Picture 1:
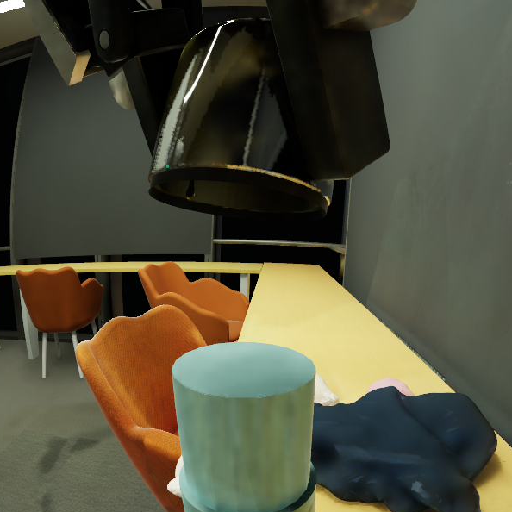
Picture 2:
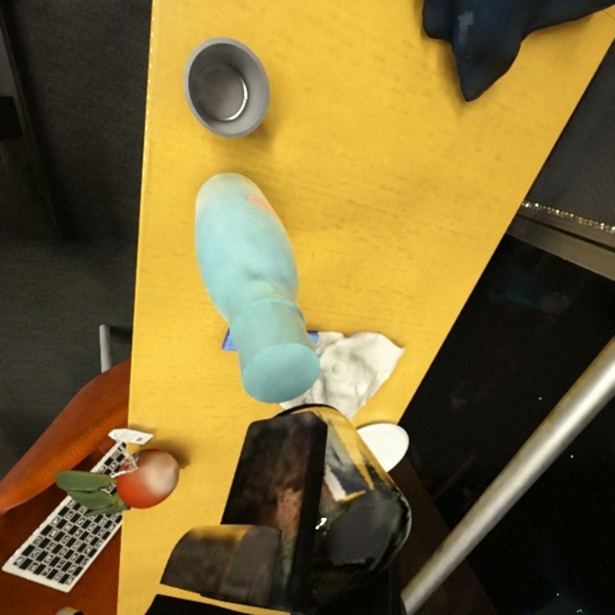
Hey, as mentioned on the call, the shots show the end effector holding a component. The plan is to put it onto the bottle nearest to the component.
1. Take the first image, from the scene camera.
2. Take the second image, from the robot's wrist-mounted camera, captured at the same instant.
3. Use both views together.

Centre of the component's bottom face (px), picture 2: x=297, y=449
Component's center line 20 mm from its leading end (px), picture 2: x=324, y=506
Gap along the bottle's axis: 33.8 mm
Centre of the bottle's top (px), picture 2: x=282, y=375
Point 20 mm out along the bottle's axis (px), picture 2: x=294, y=413
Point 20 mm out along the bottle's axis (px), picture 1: x=244, y=273
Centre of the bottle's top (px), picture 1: x=244, y=364
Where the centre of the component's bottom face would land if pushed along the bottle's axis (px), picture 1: x=233, y=365
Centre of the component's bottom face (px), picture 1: x=236, y=205
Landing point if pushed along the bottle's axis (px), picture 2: x=276, y=377
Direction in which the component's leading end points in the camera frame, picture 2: [-0.38, -0.41, 0.83]
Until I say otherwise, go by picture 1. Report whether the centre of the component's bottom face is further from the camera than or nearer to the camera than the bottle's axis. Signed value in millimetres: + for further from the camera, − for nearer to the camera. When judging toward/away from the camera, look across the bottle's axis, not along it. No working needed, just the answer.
-0.7
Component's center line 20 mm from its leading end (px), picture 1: x=254, y=116
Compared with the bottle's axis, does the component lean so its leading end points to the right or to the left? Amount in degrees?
Left, 6°
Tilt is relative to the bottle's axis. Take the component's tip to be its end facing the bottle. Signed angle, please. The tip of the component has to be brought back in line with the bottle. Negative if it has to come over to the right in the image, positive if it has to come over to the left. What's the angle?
-6°
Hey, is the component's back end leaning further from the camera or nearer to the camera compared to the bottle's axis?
Further
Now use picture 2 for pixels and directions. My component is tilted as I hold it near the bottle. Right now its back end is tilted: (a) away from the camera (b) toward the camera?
b
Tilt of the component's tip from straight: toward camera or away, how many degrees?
Away, 4°
